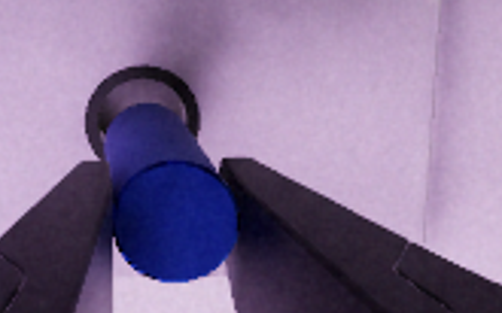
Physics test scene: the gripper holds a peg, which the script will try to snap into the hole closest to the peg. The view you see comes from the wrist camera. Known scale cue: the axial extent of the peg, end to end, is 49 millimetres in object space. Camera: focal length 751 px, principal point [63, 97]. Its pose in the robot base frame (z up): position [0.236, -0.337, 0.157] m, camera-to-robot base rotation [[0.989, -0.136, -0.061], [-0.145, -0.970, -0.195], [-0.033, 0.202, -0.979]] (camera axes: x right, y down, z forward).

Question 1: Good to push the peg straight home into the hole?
Not yet. Swing the peg's tail end 4° down in the image, pivoting on its leading end. Move the peg 0.8 mm left and 3.6 mm up in the image. Then guide it straight in.

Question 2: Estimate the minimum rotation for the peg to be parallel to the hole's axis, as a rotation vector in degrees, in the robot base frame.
[4, 0, 0]

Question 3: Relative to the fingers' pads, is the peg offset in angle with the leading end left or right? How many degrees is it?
0°

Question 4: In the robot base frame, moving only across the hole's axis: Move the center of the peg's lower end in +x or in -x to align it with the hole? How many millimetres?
0.2 mm -x

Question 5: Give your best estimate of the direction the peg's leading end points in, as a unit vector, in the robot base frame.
[-0.01, -0.06, -1.00]
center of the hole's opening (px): [142, 122]
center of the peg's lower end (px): [147, 144]
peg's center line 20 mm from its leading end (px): [155, 168]
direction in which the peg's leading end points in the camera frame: [0.04, -0.14, 0.99]
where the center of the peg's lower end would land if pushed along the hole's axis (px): [145, 140]
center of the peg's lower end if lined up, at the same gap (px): [143, 125]
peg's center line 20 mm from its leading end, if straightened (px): [156, 176]
